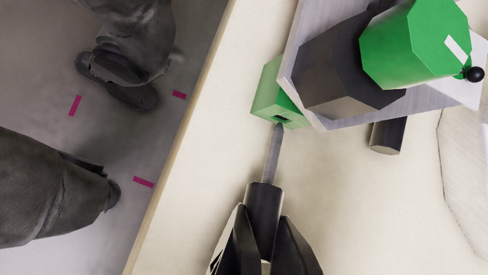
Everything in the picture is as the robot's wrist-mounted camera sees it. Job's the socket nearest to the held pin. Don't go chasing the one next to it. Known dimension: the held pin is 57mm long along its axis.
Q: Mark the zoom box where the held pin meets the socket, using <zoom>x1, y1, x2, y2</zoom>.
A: <zoom>230, 90, 340, 200</zoom>
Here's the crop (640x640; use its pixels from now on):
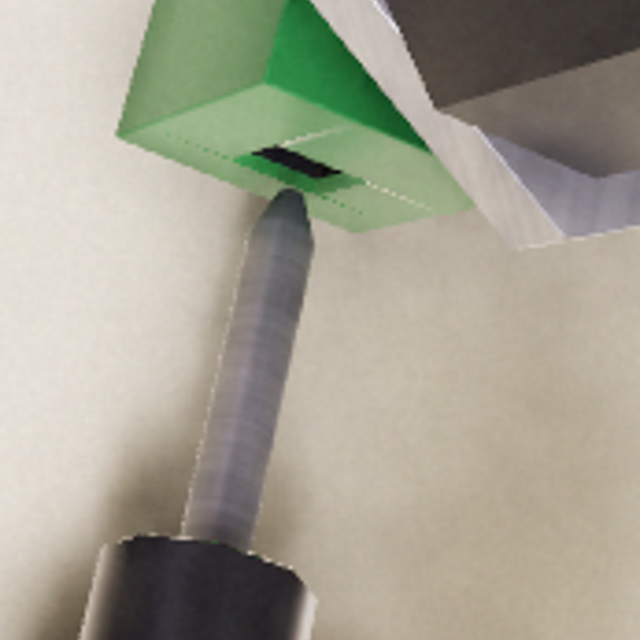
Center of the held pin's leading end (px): [291, 192]
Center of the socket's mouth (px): [298, 167]
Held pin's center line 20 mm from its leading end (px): [237, 444]
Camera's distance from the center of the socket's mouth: 16.6 cm
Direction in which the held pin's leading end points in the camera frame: [0.23, -0.90, 0.37]
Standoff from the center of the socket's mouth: 2.0 mm
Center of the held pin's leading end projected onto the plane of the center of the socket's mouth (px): [299, 167]
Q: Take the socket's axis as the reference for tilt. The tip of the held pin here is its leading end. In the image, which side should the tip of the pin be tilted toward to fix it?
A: Right
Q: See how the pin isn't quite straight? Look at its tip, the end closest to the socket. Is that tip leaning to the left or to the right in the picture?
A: Left
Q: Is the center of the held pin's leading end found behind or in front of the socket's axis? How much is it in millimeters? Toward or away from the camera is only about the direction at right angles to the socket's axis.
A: 0.1 mm in front
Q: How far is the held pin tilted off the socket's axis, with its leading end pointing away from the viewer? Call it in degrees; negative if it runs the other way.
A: 9.7
